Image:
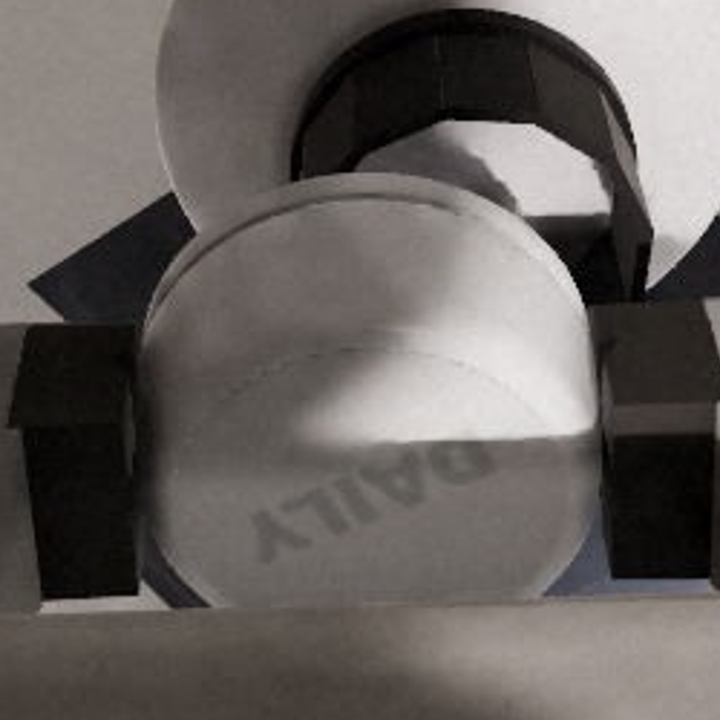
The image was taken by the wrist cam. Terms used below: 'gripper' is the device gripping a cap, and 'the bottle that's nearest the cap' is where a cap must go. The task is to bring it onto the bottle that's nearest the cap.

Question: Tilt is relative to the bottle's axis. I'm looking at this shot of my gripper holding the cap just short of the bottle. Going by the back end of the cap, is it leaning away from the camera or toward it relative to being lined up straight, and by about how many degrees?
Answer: Away from the camera, 4°
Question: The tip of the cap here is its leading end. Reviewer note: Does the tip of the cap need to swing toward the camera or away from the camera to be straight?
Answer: The tip needs to swing 4° away from the camera.
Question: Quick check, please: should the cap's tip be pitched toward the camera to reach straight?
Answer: No
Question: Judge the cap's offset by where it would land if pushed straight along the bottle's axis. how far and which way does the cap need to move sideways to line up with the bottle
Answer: 10.8 mm right
